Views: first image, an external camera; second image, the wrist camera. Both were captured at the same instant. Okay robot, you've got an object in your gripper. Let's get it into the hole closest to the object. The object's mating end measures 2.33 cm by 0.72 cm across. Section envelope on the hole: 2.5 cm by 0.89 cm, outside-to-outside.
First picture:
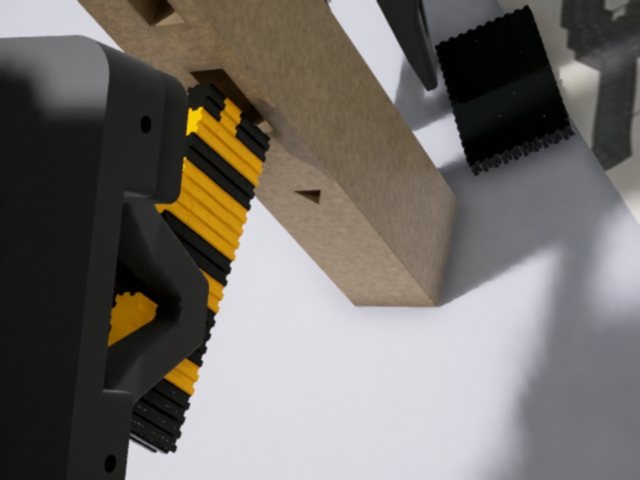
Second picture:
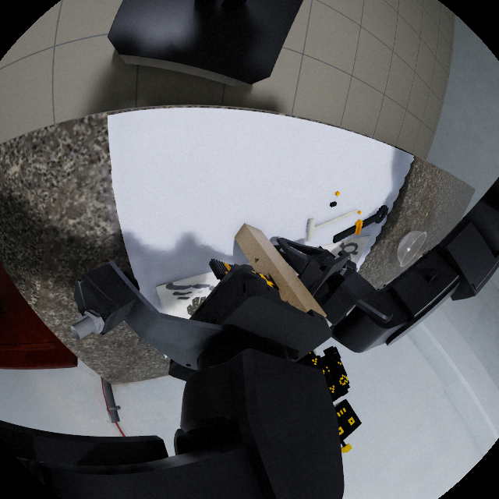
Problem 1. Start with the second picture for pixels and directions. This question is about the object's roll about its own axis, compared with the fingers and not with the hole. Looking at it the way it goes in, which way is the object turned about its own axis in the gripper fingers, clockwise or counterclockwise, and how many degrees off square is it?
10° counterclockwise
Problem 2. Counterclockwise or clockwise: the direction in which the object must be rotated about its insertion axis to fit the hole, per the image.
clockwise
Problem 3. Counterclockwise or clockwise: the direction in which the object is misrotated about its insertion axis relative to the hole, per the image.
counterclockwise
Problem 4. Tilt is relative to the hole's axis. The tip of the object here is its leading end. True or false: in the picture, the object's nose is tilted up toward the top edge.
False
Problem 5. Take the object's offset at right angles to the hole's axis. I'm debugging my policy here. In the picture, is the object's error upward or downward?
Downward
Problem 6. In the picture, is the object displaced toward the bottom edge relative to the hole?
Yes
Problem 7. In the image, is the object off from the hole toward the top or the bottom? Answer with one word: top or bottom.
bottom
